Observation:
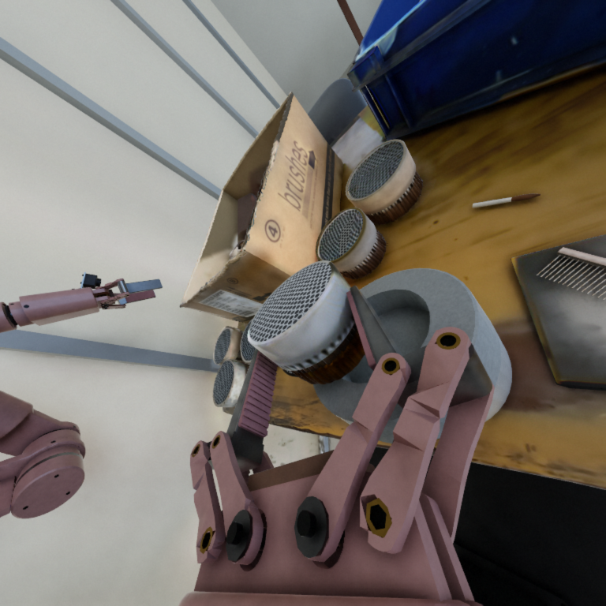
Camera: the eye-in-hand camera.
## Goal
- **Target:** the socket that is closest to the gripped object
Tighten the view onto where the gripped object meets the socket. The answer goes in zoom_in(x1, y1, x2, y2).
zoom_in(230, 170, 510, 450)
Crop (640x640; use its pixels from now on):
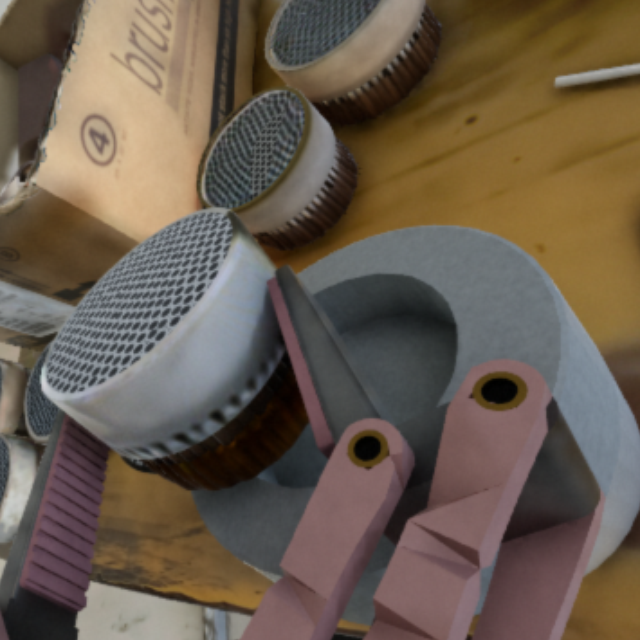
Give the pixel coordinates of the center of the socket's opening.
(324, 368)
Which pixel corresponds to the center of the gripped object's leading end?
(232, 397)
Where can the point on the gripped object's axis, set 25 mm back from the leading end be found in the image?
(191, 355)
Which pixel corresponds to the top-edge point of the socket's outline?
(409, 275)
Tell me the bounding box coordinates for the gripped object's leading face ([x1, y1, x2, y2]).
[155, 321, 326, 492]
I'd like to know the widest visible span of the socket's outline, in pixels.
261
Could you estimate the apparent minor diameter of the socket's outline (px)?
175
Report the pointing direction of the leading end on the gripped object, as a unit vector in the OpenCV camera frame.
[0.63, 0.67, 0.40]
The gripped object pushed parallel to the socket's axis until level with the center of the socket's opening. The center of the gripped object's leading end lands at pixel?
(241, 404)
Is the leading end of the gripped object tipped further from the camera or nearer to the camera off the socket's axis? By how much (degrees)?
4 degrees further
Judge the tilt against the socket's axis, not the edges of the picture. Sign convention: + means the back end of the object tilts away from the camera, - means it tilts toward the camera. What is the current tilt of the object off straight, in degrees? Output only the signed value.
-4
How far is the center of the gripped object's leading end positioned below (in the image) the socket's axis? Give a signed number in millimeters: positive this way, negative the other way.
+28.6
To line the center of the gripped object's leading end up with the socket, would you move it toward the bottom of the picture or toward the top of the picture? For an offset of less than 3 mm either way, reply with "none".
up
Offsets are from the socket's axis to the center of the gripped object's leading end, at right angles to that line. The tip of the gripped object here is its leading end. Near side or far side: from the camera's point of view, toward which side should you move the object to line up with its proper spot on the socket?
Near side
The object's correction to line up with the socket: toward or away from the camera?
Toward
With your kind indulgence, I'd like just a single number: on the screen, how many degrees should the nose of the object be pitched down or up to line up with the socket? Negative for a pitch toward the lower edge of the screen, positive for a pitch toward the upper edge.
+5°
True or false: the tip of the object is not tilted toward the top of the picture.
True
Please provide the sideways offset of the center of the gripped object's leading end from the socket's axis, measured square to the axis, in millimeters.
35.6
